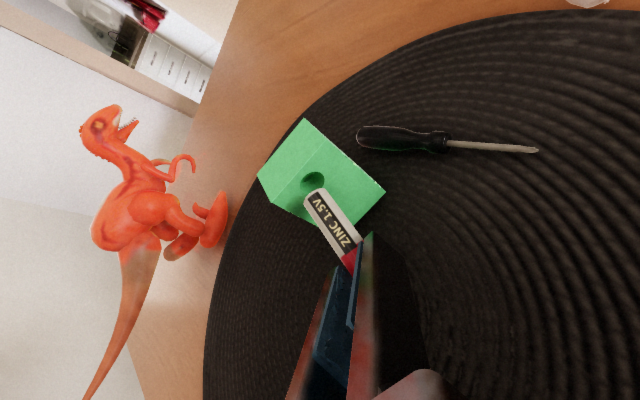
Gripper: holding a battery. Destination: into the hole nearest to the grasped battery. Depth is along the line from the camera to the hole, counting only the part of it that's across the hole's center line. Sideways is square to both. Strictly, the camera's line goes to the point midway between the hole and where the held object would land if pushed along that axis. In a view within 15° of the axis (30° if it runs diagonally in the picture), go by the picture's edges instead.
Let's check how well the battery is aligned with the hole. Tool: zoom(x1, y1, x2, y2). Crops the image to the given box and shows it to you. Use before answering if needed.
zoom(250, 140, 380, 270)
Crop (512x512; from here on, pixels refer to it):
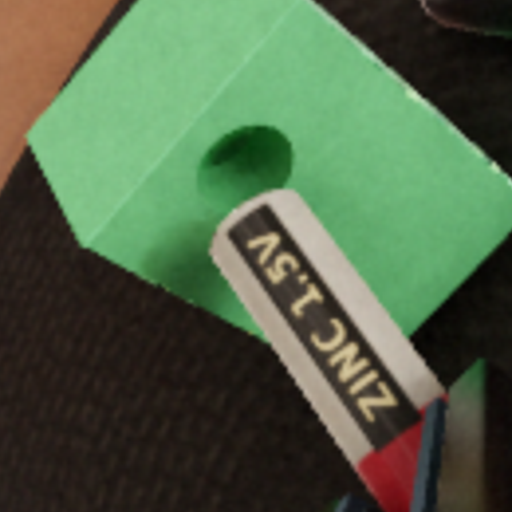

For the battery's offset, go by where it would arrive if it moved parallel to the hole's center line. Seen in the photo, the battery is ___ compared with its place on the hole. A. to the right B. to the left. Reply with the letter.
B

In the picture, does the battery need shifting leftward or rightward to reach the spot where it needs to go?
It needs shifting rightward.

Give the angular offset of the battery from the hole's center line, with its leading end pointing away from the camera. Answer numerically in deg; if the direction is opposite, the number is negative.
-19

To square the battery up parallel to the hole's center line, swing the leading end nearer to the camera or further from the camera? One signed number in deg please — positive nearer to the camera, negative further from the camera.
-19

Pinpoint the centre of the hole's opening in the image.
(245, 171)

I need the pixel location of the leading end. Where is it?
(252, 220)

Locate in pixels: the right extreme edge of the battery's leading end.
(295, 189)

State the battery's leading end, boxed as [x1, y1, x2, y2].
[205, 183, 297, 256]

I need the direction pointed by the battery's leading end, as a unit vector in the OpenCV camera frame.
[-0.52, -0.73, 0.44]

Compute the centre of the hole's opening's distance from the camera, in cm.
15.7 cm

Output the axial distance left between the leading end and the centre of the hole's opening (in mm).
10.2 mm

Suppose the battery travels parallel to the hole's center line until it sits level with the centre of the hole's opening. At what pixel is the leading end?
(222, 179)
